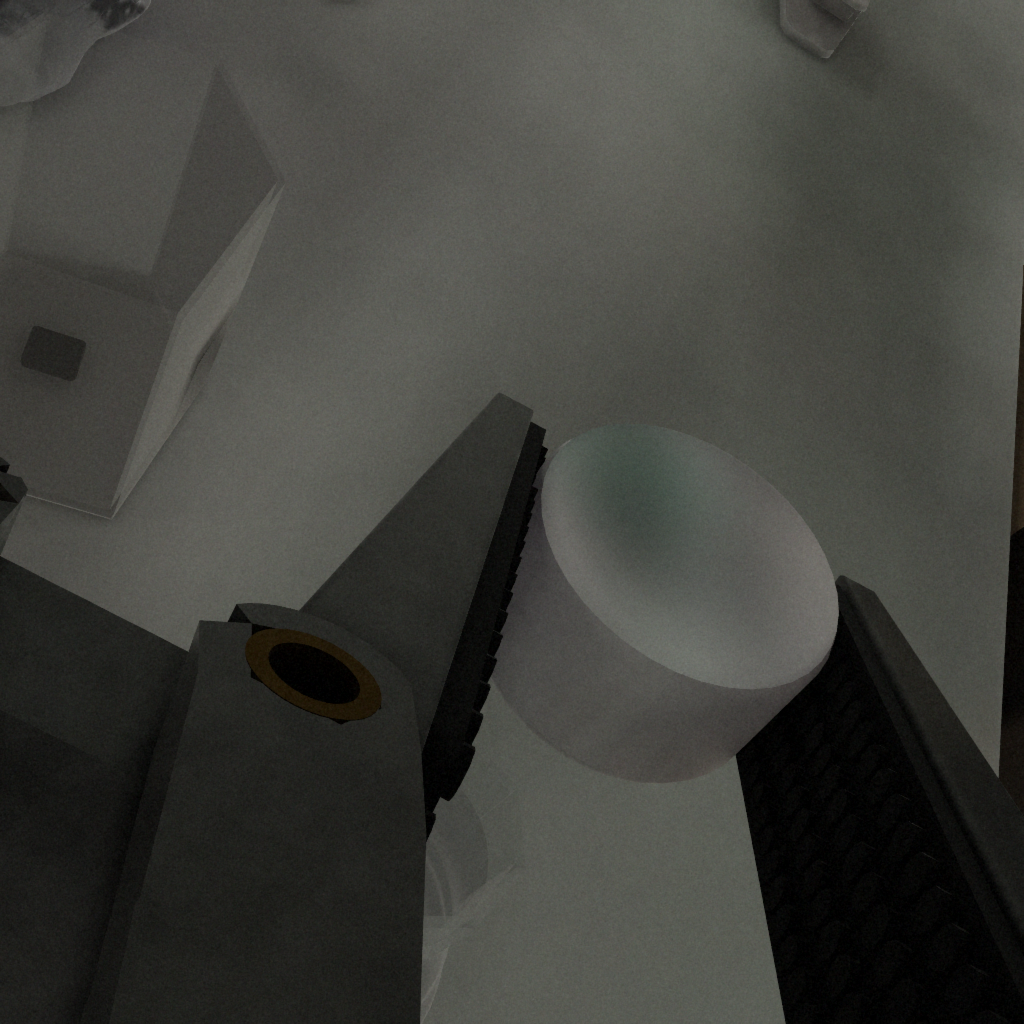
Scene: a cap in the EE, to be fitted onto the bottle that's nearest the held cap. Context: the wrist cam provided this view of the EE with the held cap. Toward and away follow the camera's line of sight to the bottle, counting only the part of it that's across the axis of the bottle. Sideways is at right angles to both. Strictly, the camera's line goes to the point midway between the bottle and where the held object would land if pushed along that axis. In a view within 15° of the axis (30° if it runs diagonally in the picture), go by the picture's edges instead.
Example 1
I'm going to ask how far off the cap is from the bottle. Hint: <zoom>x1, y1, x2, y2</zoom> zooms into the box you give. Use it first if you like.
<zoom>270, 390, 850, 970</zoom>
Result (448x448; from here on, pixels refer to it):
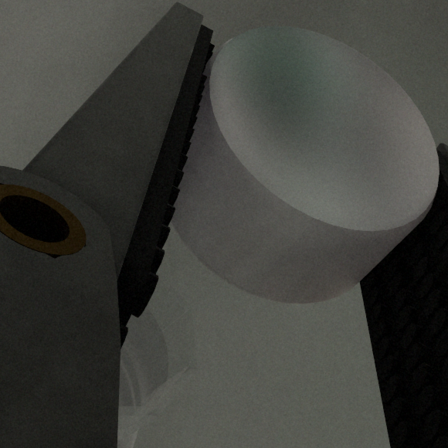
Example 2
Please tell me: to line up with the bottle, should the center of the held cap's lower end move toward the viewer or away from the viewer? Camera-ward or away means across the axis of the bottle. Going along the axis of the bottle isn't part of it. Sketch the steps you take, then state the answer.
Leading end at [263, 201], bottle at [121, 333]
Gap along the axis ≈ 37.3 mm
Pushed straight on, it lands at [155, 297]
Its miss has a component of 48.7 px away from the viewer
Scale that way ≈ 5.3 px/mm
Offset = 48.7 / 5.3 = 9.2 mm
Answer: Toward
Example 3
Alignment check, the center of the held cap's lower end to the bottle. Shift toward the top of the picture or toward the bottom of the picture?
Down
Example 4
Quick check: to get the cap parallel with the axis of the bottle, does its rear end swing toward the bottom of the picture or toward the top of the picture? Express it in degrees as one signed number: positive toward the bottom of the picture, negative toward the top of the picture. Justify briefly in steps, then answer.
Leading end at [263, 201]
10 mm back along its center line: [296, 159]
If it were straight, that would be at [301, 168]
The difference has a component of 9.5 px toward the top of the picture
At about 7.69 px/mm, that's 9.5 / 7.69 = 1.2 mm
Its rear end leans asin(1.2 / 10) = 7° that way, so its leading end points toward the bottom of the picture
Answer: 7
